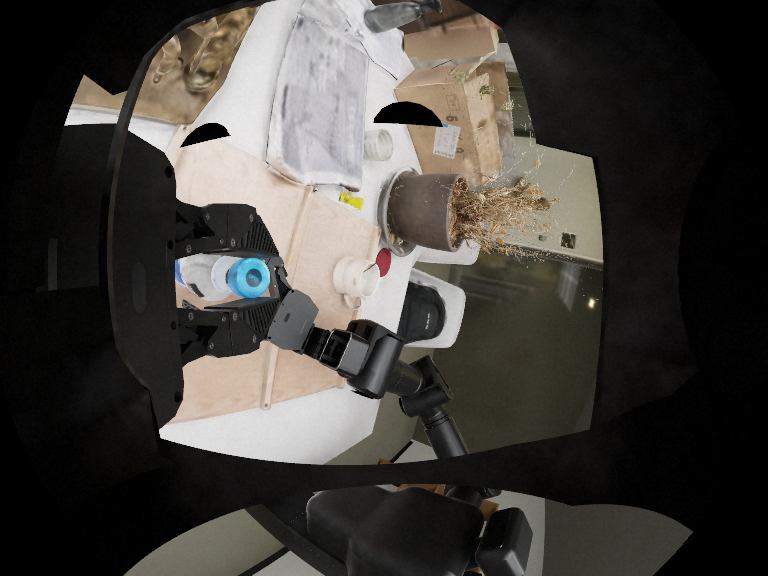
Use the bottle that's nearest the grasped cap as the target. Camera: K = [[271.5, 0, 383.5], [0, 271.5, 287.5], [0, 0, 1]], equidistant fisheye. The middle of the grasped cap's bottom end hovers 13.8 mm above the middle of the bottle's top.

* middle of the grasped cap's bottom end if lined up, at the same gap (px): (244, 280)
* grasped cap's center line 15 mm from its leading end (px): (252, 277)
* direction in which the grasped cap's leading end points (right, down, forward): [-0.81, -0.03, 0.59]
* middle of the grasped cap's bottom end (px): (244, 277)
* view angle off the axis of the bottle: 31 deg
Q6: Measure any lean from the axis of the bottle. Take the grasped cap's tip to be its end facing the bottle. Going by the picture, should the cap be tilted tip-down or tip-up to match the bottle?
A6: tip-up
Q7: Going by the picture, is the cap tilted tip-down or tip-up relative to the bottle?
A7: tip-down
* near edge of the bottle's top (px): (224, 272)
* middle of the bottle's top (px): (236, 277)
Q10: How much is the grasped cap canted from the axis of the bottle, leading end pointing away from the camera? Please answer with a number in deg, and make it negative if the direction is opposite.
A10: 10
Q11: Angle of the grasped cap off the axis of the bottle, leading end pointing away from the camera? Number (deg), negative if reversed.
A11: 10
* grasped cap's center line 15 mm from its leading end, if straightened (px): (254, 281)
